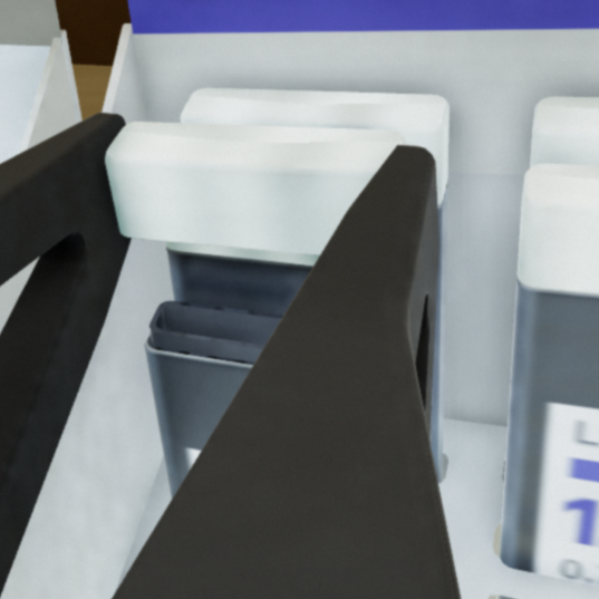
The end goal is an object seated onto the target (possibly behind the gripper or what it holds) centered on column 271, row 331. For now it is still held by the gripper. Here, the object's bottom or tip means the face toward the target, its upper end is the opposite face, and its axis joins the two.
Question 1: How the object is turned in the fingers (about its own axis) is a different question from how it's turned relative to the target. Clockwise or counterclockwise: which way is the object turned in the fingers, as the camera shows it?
counterclockwise

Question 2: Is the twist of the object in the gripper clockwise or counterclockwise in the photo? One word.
counterclockwise

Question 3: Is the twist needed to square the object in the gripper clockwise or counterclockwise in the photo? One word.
clockwise

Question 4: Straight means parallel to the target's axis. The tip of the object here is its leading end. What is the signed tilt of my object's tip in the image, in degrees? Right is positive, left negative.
2°

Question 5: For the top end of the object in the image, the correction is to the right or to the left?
right

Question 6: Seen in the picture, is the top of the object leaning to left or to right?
left
